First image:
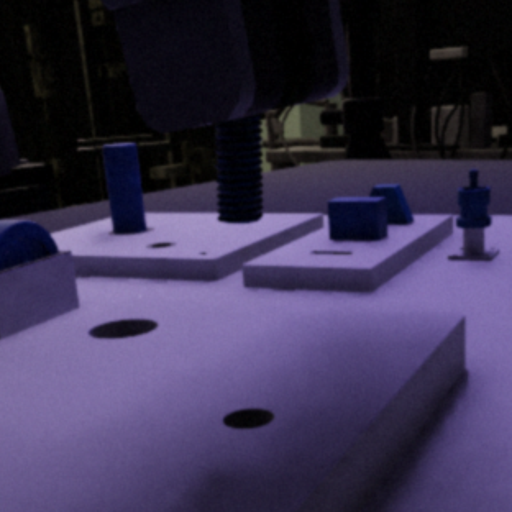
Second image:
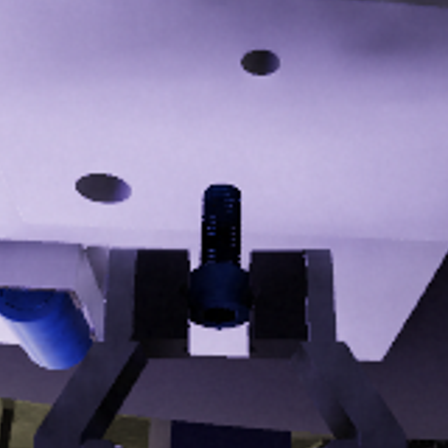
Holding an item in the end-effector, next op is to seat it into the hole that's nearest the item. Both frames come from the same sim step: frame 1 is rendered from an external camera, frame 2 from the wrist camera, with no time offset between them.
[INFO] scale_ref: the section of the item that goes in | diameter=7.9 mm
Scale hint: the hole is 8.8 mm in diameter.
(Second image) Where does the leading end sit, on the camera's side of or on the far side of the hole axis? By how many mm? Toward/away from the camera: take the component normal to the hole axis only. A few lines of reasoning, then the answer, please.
The second image: leading end at [222, 193], hole at [260, 63]
The first image: leading end at [240, 219], hole at [248, 417]
Let g be the gap along the axis, d the offset away from the second image's camera, and s the offset to the right in the second image
s ≈ -7.0 mm
In the second image it looks 26.9 mm out along the axis: 0.75 g + 0.66 d + 0.02 s = 26.9
In the first image it looks 1.6 mm across the axis (right is positive): -0.87 d - 0.49 s = 1.6
Solving: g = 34.2 mm, d = 2.1 mm
Answer: Far side, 2.1 mm
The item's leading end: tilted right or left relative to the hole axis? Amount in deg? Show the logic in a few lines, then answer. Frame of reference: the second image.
Leading end at [222, 193]
20 mm back along its center line: [219, 278]
If it were straight, that would be at [217, 282]
The difference has a component of 2.7 px right
At about 5.21 px/mm, that's 2.7 / 5.21 = 0.5 mm
Its back end leans asin(0.5 / 20) = 1° that way, so its leading end points left
Answer: Left, 1 degree
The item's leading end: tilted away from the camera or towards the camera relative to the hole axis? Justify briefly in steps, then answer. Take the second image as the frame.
Leading end at [222, 193]
20 mm back along its center line: [219, 278]
If it were straight, that would be at [217, 282]
The difference has a component of 3.8 px towards the camera
At about 2.14 px/mm, that's 3.8 / 2.14 = 1.8 mm
Its back end leans asin(1.8 / 20) = 5° that way, so its leading end points away from the camera
Answer: Away
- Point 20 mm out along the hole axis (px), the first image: [238, 309]
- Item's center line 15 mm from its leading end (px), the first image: [238, 129]
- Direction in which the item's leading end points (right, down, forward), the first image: [-0.01, 0.93, 0.37]
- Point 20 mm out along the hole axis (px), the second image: [258, 133]
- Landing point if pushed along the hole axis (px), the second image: [230, 67]
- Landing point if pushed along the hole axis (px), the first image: [255, 402]
